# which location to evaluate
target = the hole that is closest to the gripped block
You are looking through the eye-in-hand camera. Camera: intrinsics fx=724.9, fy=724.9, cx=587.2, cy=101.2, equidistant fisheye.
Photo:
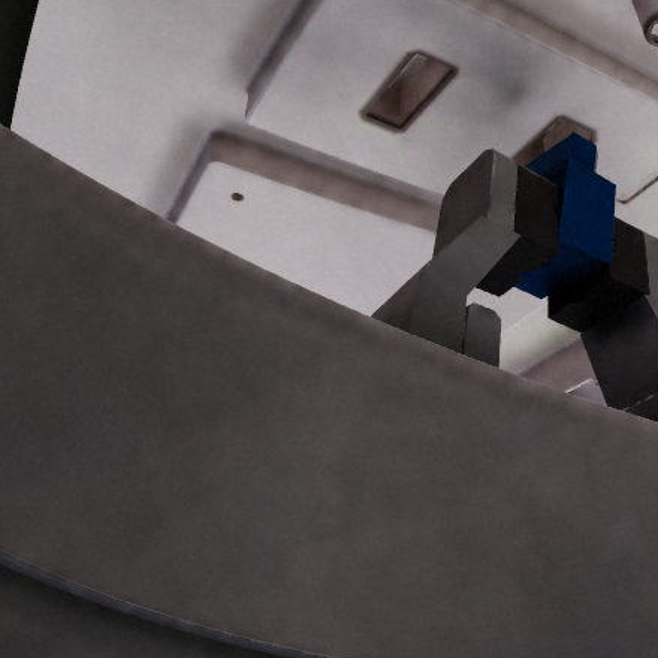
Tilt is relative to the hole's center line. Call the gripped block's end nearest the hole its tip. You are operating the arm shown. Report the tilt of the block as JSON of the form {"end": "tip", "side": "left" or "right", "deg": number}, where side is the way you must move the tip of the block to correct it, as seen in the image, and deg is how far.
{"end": "tip", "side": "left", "deg": 14}
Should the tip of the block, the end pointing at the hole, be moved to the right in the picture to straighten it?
No
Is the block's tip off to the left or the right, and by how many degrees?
The right, 14°
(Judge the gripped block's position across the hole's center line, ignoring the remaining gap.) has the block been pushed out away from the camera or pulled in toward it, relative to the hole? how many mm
pulled in toward the camera, 12 mm
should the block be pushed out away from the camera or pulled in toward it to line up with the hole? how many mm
pushed out away from the camera, 12 mm
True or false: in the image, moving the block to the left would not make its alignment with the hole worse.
True
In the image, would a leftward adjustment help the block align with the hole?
Yes
